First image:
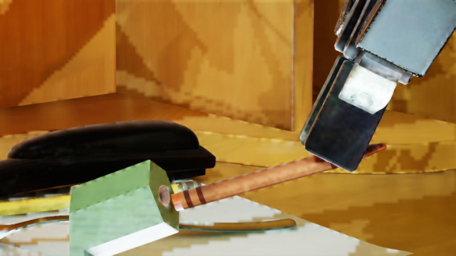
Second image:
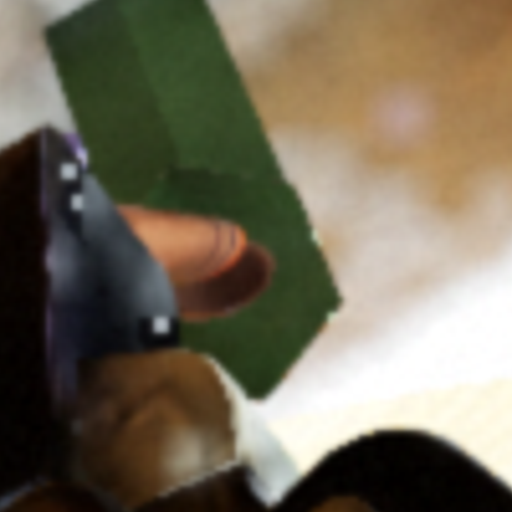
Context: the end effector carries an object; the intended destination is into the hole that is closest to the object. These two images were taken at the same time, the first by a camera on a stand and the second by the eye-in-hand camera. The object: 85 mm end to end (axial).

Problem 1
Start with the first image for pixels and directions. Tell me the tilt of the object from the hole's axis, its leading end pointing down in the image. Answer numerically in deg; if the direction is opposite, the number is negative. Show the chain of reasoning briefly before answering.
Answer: Leading end at (173, 203)
50 mm back along its center line: (298, 168)
If it were straight, that would be at (293, 160)
The difference has a component of 9.5 px down in the image
At about 2.63 px/mm, that's 9.5 / 2.63 = 3.6 mm
Its back end leans asin(3.6 / 50) = 4° that way, so its leading end points up in the image
So: -4
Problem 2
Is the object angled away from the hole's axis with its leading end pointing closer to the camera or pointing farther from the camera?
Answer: closer
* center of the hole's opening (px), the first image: (164, 195)
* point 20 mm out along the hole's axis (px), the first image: (211, 179)
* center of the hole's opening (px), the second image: (217, 281)
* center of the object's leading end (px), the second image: (201, 251)
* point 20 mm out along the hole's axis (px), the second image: (209, 283)
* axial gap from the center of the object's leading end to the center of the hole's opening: 2.0 mm
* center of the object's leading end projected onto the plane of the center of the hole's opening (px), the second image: (202, 251)
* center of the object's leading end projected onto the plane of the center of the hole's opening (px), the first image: (168, 204)
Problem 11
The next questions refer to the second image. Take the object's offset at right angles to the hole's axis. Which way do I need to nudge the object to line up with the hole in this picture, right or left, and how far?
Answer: Right, 1.7 mm
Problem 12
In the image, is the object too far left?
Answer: Yes
